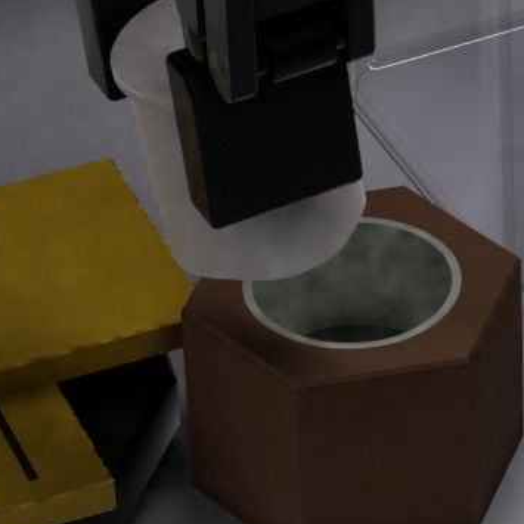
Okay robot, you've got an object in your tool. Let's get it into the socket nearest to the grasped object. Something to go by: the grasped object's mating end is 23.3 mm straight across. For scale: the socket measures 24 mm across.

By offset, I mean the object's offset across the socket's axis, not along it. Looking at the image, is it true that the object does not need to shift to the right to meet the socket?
No
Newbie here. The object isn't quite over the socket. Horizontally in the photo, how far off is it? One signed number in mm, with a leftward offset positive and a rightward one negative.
+9.5 mm
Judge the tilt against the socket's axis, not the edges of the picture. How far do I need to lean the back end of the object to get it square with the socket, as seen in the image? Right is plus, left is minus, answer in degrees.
9°
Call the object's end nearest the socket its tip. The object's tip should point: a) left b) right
a
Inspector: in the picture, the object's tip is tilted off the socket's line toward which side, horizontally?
Right
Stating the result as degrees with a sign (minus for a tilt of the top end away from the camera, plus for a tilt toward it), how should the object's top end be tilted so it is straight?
+2°
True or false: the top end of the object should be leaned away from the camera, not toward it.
False
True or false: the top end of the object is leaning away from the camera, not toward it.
True
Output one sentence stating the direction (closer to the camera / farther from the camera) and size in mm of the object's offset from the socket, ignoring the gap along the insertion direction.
The object is 11.1 mm closer to the camera.
